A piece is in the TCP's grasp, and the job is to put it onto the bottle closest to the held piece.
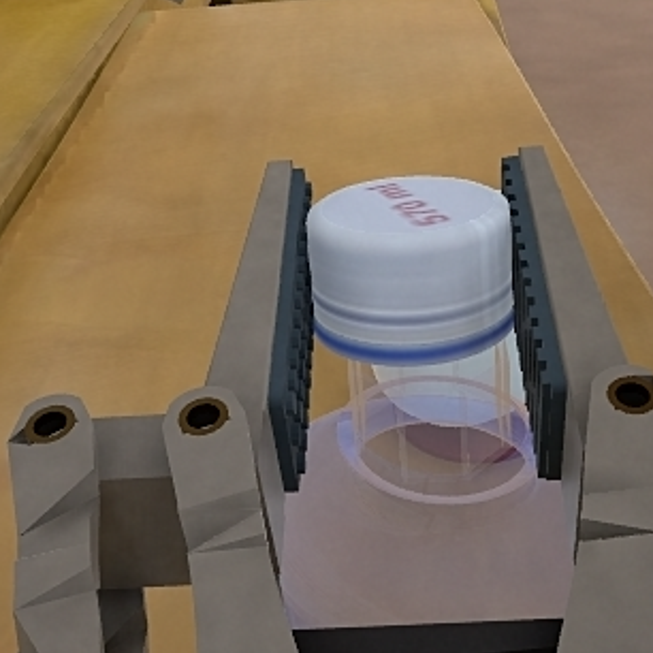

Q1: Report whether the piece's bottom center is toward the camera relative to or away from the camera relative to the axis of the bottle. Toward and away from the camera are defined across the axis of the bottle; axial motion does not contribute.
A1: Away
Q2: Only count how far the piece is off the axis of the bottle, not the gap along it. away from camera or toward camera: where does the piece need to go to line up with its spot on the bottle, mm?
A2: toward camera, 3 mm
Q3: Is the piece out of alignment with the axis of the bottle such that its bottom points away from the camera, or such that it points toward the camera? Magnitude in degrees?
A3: Toward, 6.6°
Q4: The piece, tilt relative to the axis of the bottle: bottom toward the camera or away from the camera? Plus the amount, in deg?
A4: Toward, 6.6°
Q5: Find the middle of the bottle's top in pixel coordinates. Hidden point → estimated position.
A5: (426, 348)
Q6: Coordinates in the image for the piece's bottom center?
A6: (414, 320)
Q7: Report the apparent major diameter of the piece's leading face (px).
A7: 202 px
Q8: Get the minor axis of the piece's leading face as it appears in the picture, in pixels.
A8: 85 px
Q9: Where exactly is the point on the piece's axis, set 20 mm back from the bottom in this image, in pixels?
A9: (407, 208)
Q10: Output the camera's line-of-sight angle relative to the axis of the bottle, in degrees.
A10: 57.1°
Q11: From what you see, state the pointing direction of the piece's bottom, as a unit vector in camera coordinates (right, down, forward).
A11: [0.07, 0.94, 0.35]
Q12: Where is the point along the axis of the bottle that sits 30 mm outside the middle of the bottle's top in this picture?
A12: (416, 183)
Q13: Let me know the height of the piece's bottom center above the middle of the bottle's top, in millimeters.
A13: 4 mm
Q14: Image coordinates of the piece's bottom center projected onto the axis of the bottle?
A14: (425, 329)
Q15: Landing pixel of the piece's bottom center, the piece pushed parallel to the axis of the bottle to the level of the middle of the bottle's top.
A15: (415, 339)
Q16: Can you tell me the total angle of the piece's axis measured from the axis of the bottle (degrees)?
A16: 6.6°
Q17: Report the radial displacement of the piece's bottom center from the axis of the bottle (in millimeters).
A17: 3 mm
